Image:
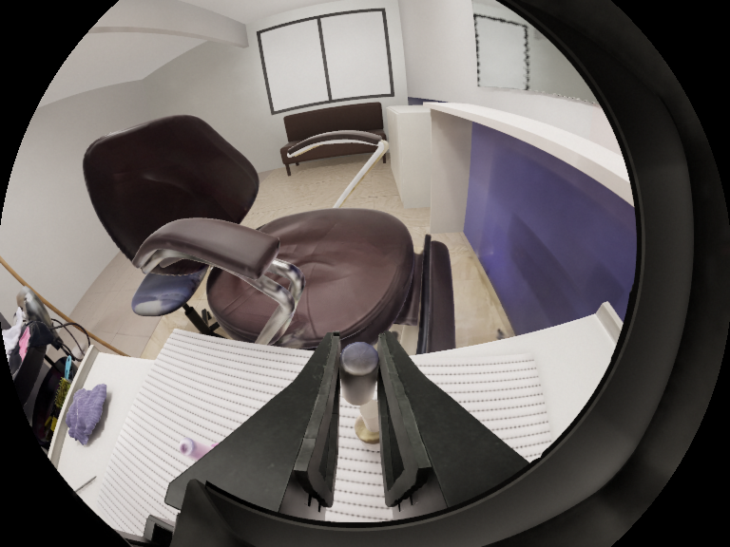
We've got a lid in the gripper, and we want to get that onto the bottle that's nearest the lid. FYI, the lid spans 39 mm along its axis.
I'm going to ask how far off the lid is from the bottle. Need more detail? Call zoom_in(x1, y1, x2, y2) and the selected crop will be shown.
zoom_in(300, 330, 410, 440)
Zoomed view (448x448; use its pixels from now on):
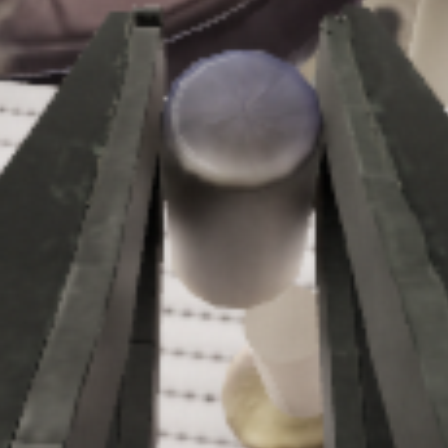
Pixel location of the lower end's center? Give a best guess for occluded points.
[237, 250]
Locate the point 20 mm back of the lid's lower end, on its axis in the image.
[239, 191]
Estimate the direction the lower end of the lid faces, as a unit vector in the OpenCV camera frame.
[-0.03, 0.70, 0.71]
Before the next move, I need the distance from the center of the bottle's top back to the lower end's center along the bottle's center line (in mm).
25.1 mm
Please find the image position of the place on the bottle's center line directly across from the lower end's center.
[266, 255]
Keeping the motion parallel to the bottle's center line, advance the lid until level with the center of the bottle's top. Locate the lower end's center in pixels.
[260, 318]
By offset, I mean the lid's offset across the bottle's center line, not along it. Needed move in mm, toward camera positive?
1.6 mm
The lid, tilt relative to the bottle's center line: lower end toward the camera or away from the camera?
Away
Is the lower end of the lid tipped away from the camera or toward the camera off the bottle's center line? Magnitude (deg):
Away, 7°
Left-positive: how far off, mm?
3.1 mm
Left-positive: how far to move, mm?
-3.1 mm
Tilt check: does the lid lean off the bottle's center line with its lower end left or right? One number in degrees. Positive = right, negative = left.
-6
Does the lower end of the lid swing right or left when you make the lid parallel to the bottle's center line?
Right
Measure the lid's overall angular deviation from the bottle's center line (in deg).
10°
